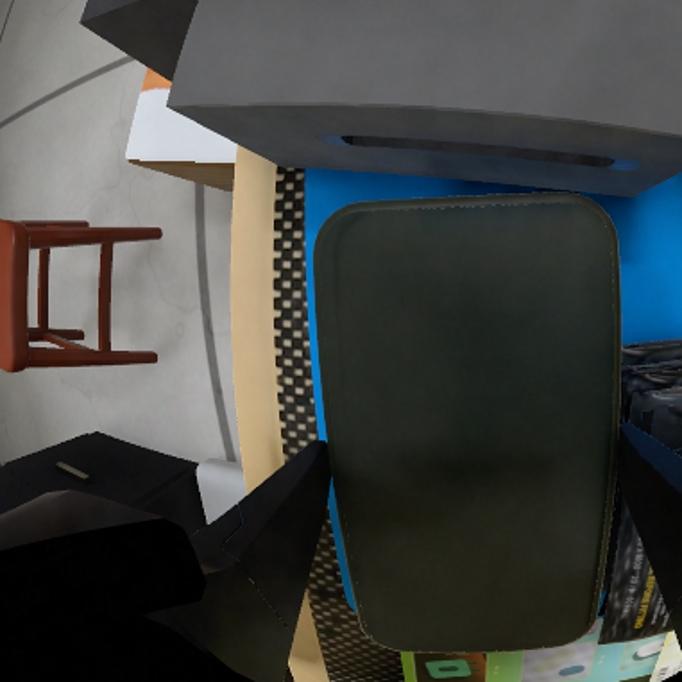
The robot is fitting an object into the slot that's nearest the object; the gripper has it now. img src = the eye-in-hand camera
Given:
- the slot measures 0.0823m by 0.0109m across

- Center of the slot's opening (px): (476, 149)
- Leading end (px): (463, 197)
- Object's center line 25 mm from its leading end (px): (467, 292)
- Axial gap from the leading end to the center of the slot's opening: 16 mm
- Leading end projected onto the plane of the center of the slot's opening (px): (468, 137)
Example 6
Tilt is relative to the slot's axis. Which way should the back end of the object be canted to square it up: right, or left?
It should be canted left.
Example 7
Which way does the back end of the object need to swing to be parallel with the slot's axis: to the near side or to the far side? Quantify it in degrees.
Near side, 1°
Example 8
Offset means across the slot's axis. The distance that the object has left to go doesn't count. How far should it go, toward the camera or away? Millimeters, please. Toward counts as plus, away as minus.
-11 mm
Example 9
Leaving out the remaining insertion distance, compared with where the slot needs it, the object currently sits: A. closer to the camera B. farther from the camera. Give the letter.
A
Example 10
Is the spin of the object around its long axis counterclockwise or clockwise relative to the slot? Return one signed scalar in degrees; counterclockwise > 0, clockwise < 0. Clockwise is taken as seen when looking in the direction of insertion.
-2
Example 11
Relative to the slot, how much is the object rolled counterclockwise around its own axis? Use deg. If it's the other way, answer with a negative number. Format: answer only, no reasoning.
-2
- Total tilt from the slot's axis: 8°
